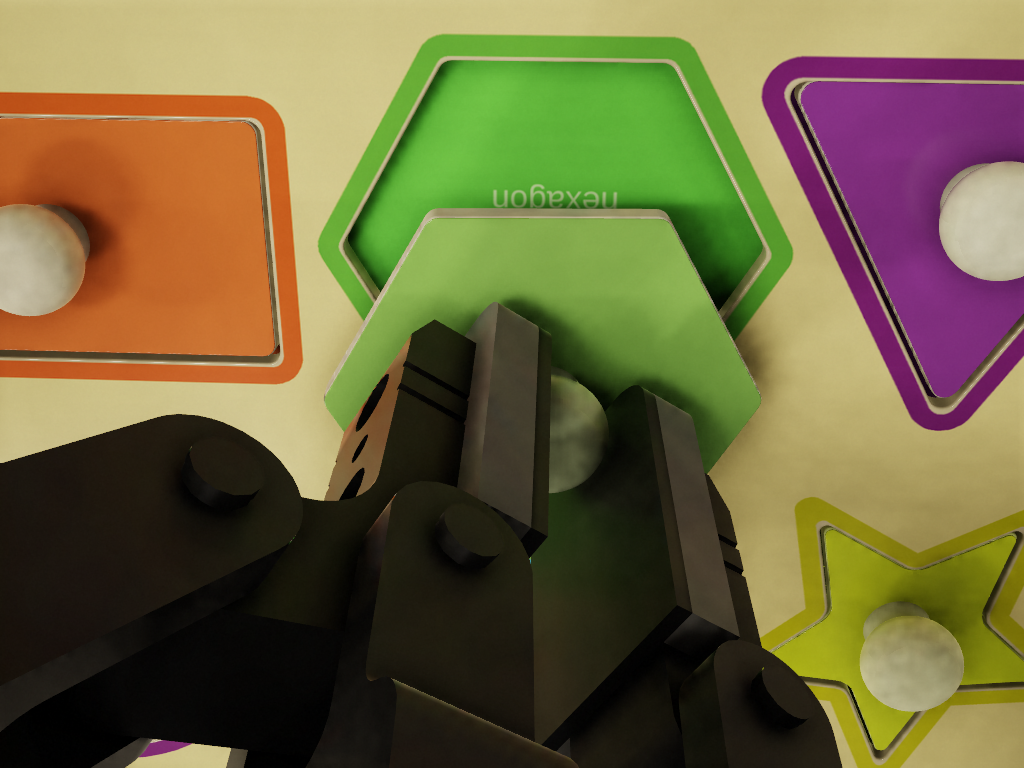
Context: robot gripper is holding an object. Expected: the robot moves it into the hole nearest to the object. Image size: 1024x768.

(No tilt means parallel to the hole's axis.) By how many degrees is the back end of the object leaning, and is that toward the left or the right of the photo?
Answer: 4°, toward the right.
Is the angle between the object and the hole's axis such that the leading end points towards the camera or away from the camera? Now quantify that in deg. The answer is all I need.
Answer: Towards, 1°
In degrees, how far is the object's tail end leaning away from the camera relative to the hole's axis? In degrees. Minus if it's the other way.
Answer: 1
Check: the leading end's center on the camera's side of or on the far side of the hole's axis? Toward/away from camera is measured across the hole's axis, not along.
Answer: Far side
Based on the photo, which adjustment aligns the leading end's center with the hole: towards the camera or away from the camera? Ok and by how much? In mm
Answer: Towards, 12.9 mm
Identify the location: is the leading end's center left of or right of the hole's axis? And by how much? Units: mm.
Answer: Left, 0.4 mm
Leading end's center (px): [542, 388]
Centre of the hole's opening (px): [553, 250]
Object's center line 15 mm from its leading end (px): [549, 453]
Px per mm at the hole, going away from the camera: 7.9
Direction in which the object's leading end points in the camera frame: [-0.03, -0.45, 0.89]
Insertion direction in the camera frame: [0.05, -0.43, 0.90]
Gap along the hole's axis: 11.7 mm
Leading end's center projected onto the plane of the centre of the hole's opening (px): [544, 348]
